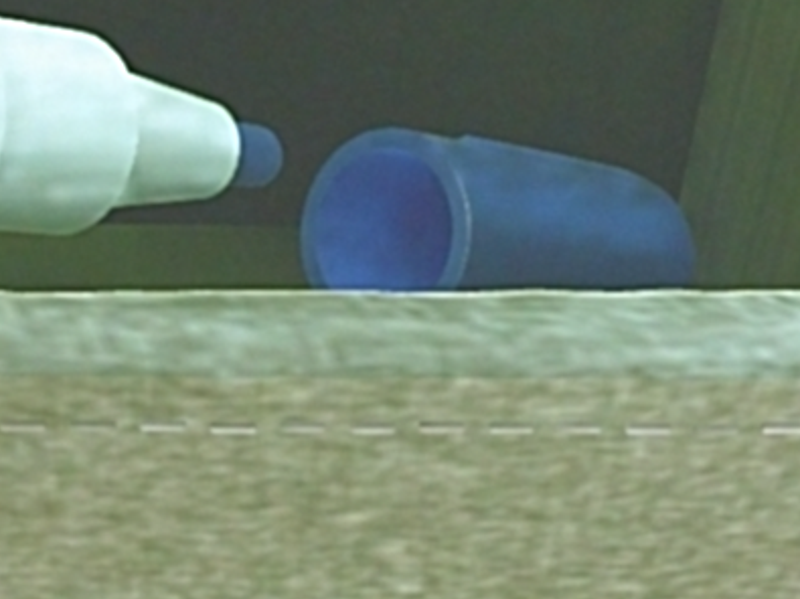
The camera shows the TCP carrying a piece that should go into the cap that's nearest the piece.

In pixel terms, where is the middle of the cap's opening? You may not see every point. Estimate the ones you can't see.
(382,232)
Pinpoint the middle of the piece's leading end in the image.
(266,158)
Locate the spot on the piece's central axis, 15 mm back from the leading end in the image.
(100,137)
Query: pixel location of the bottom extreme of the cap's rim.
(371,317)
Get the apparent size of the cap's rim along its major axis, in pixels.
170
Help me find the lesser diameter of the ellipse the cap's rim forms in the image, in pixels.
137
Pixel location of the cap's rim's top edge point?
(394,148)
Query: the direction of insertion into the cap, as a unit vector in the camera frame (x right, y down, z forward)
[0.57, 0.05, 0.82]
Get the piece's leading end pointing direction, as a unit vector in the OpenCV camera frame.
[0.61, 0.04, 0.79]
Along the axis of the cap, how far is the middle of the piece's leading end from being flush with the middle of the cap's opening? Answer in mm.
18.7 mm
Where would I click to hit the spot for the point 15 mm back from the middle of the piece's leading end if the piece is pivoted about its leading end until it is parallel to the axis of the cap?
(110,134)
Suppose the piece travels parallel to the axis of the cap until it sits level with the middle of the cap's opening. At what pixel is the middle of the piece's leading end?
(430,183)
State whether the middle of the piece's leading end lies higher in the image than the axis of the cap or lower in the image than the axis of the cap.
higher
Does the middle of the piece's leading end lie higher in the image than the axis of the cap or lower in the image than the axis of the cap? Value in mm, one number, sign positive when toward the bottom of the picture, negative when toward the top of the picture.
-4.0
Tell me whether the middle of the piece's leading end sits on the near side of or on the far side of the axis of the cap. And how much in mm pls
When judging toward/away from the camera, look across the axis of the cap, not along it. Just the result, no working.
3.5 mm to the near side
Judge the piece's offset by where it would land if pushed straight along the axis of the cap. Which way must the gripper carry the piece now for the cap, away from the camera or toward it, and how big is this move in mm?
Away from the camera, 3.5 mm.
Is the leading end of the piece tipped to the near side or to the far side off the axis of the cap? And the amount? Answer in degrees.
3° to the near side
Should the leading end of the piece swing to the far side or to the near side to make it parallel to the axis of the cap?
far side
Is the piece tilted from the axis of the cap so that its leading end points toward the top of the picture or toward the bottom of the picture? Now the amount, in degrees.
1° up
